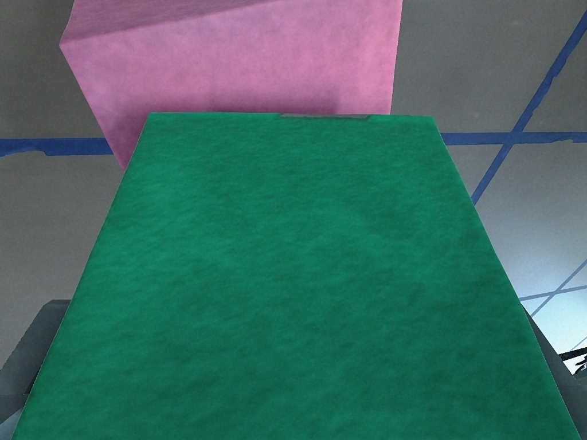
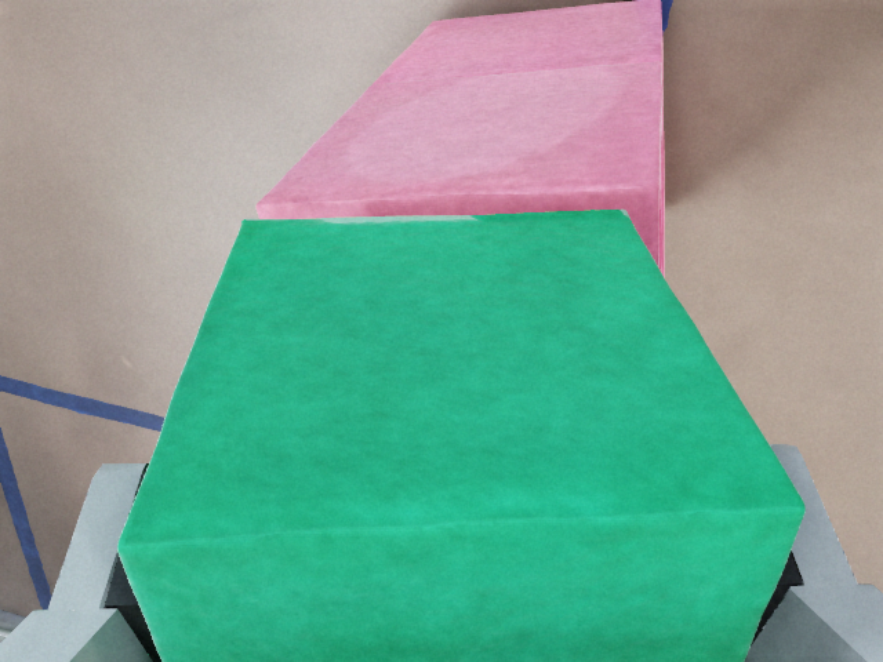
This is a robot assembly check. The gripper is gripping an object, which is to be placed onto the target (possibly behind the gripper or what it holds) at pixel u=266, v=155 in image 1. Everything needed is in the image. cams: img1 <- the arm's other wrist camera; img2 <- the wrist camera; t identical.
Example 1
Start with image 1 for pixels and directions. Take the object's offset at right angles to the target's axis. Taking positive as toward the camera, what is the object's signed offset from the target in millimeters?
-7.9 mm
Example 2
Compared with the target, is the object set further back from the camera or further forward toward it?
Further back
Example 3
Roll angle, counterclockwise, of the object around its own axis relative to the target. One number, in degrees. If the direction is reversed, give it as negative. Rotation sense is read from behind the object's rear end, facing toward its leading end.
-7.3
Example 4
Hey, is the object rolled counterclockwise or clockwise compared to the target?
Clockwise
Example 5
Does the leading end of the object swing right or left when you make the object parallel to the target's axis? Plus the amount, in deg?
13.6 degrees left
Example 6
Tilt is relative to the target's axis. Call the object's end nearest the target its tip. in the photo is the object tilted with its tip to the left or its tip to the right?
right
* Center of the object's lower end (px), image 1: (289, 224)
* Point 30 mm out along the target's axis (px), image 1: (311, 260)
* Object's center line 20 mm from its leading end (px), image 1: (294, 309)
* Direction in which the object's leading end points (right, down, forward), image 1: [-0.05, -0.72, 0.69]
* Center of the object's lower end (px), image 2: (437, 383)
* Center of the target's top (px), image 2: (467, 369)
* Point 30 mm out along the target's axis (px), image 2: (419, 510)
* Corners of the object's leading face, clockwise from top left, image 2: (238, 217), (628, 209), (589, 510), (291, 516)
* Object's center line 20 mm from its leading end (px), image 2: (439, 487)
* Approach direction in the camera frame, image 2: [0.23, -0.56, 0.79]
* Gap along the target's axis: 1.37 cm
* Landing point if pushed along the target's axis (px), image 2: (458, 327)
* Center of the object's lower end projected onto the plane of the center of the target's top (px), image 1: (272, 183)
